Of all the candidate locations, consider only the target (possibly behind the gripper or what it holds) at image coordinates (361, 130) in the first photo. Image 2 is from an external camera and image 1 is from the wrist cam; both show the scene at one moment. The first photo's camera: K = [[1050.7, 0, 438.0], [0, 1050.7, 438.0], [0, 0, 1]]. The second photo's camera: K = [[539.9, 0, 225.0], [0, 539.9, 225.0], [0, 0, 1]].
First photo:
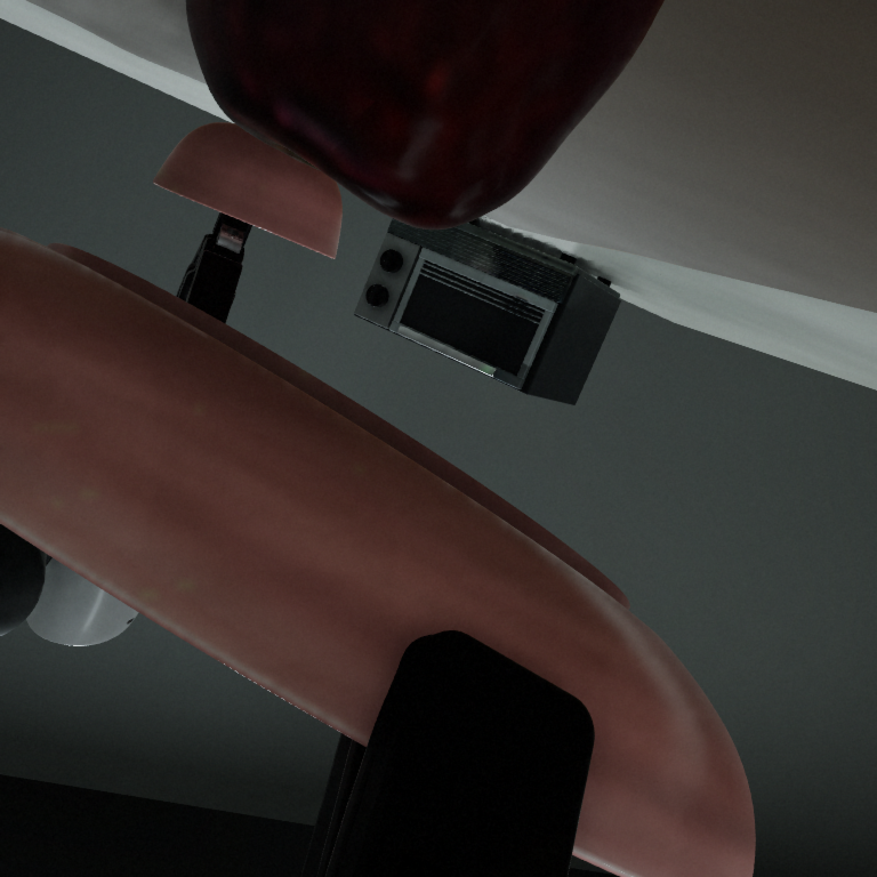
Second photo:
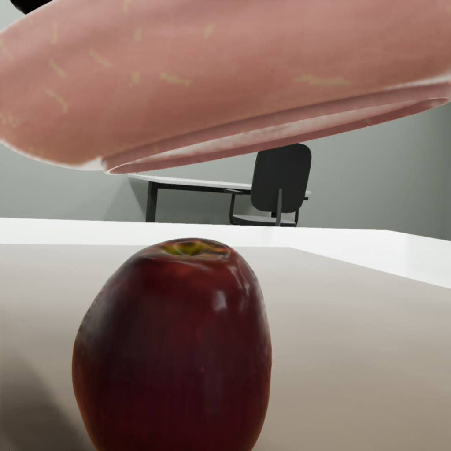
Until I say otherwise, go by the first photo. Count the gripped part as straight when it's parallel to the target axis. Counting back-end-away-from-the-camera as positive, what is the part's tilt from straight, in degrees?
-13.9 degrees

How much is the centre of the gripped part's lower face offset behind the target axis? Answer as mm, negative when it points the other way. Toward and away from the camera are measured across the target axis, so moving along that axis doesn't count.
+17.9

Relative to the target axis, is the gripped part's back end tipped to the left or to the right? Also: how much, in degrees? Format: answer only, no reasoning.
left, 10.5°

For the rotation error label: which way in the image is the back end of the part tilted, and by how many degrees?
Left, 10.5°
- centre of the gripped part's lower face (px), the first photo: [343, 435]
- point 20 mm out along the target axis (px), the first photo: [315, 246]
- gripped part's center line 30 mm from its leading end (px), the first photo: [257, 572]
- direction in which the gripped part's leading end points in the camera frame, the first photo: [0.52, -0.84, 0.12]
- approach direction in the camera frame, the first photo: [0.39, -0.91, -0.14]
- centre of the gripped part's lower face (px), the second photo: [273, 140]
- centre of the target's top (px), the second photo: [193, 272]
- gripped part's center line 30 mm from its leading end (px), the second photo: [257, 57]
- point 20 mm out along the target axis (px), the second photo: [198, 219]
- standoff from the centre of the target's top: 50.8 mm
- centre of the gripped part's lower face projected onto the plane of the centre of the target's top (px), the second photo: [259, 278]
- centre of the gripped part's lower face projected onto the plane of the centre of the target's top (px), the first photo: [448, 179]
